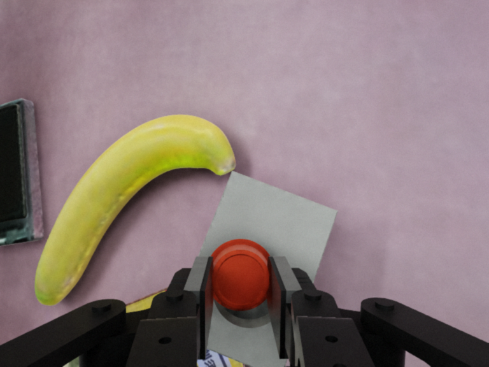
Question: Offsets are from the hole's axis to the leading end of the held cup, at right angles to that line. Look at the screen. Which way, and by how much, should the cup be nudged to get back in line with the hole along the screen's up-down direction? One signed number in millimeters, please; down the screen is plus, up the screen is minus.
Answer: +6.6 mm

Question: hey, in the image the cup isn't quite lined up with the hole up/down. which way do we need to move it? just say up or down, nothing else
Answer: down

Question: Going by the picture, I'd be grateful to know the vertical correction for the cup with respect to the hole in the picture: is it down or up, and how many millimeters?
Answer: Down, 6.6 mm

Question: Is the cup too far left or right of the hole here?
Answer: left

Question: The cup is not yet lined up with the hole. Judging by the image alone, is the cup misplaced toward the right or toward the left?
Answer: Toward the left

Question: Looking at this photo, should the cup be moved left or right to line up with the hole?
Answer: It should be moved right.

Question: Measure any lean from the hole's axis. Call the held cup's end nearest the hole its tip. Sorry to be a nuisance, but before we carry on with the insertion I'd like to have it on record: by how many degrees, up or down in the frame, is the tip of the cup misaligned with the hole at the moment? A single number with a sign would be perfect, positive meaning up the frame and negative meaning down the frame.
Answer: -2°
